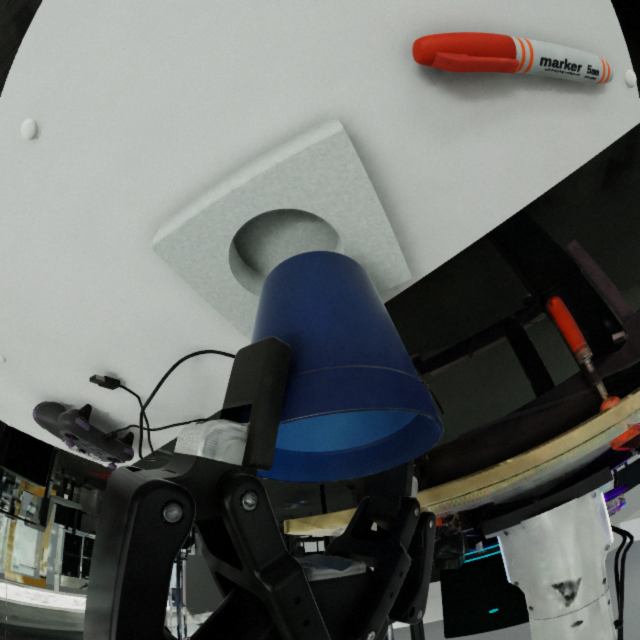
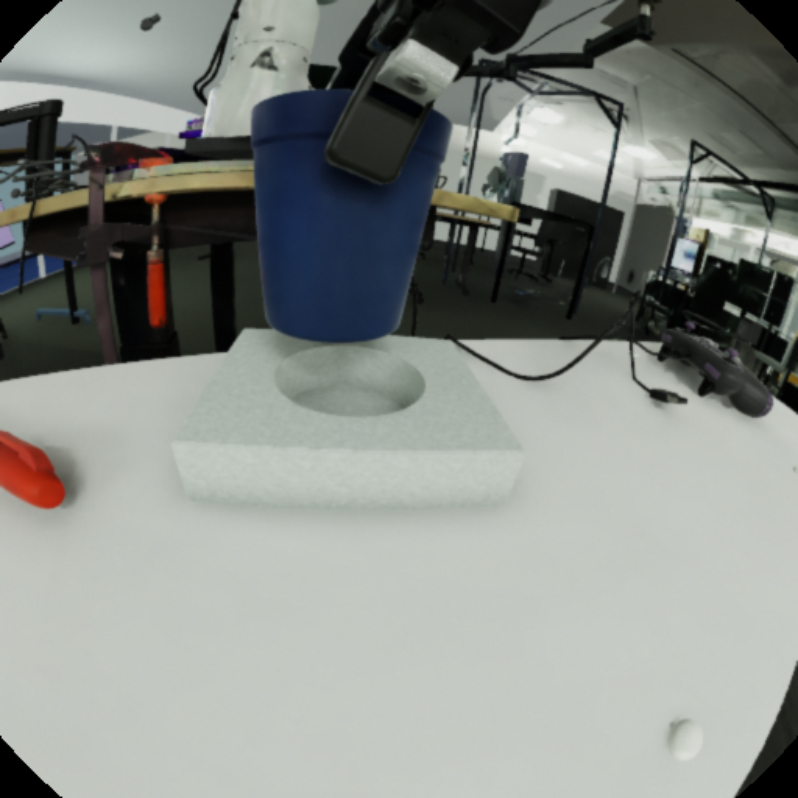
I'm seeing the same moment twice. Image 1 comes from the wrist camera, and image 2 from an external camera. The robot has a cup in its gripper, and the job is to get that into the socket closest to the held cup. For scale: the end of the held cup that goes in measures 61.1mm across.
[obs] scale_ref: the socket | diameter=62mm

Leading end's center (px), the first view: (316, 294)
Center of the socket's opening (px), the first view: (286, 260)
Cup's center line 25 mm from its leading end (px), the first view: (321, 331)
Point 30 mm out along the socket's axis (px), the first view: (287, 298)
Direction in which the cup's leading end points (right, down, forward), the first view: [-0.10, -0.73, 0.68]
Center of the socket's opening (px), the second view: (350, 374)
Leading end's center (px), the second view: (332, 320)
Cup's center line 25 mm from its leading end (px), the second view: (336, 262)
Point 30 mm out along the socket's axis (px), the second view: (356, 303)
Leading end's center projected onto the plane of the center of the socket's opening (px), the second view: (330, 358)
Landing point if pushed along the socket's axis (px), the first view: (314, 272)
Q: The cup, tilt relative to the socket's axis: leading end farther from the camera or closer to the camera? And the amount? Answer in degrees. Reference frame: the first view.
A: 0.2° farther
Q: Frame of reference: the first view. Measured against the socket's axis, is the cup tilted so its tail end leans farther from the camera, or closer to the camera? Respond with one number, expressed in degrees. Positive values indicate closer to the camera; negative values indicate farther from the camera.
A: 0.2
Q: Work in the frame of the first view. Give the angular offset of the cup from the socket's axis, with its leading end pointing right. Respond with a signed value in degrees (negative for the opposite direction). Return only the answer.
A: -0.4
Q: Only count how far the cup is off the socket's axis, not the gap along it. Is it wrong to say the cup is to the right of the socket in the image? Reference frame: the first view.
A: No
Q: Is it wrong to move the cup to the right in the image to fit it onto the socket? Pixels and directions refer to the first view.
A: Yes
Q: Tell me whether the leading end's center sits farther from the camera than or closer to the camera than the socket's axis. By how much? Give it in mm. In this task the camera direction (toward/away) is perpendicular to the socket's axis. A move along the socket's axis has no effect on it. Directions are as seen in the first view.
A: 10.0 mm farther
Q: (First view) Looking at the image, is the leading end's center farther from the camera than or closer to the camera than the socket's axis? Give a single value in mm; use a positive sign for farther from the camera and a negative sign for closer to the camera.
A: 10.0
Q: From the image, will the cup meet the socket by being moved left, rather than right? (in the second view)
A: No
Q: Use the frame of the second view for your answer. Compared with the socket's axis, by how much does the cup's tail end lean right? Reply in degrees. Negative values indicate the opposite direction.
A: -0.5
